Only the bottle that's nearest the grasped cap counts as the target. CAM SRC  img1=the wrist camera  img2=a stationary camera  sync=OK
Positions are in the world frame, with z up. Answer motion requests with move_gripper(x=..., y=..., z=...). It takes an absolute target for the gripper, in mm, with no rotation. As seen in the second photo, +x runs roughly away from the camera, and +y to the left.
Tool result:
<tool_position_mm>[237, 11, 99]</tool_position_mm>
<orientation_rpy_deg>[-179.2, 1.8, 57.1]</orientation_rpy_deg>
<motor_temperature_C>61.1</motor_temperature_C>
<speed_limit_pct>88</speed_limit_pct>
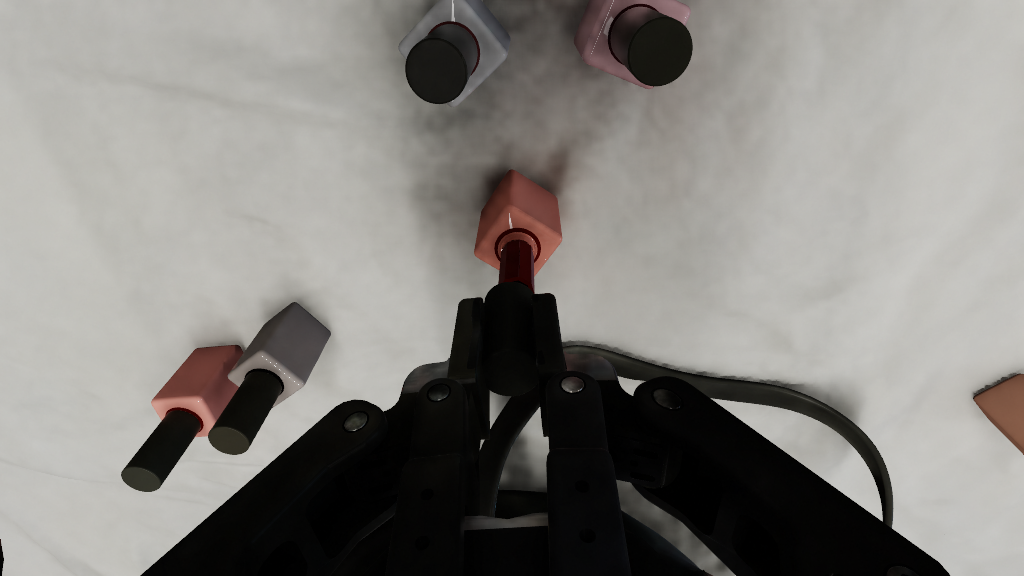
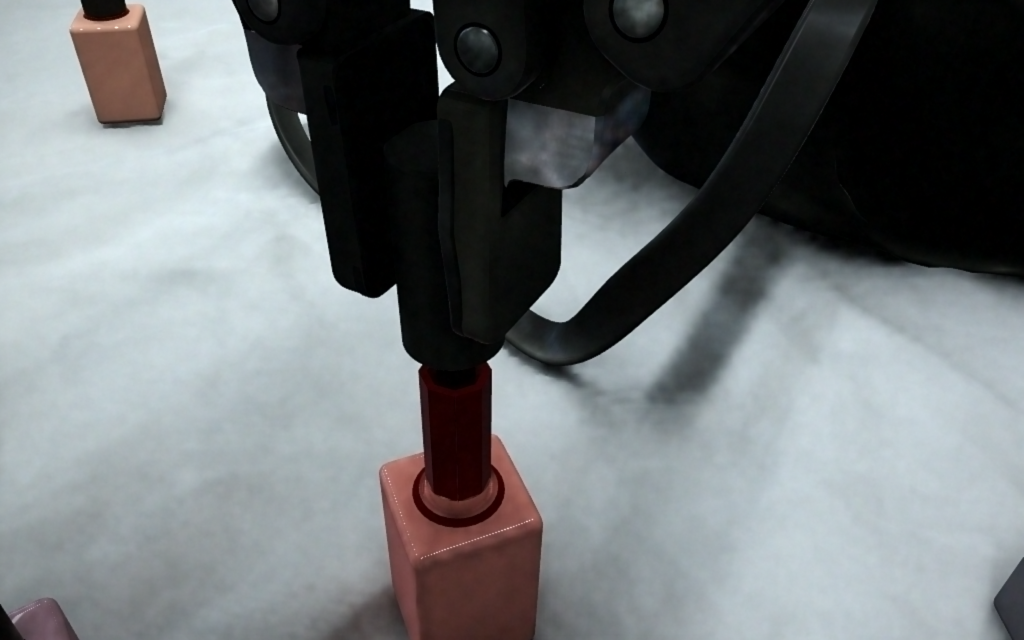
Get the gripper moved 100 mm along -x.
move_gripper(x=137, y=11, z=99)

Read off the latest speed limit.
88%

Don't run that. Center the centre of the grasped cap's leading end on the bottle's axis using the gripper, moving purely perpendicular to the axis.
move_gripper(x=240, y=11, z=99)
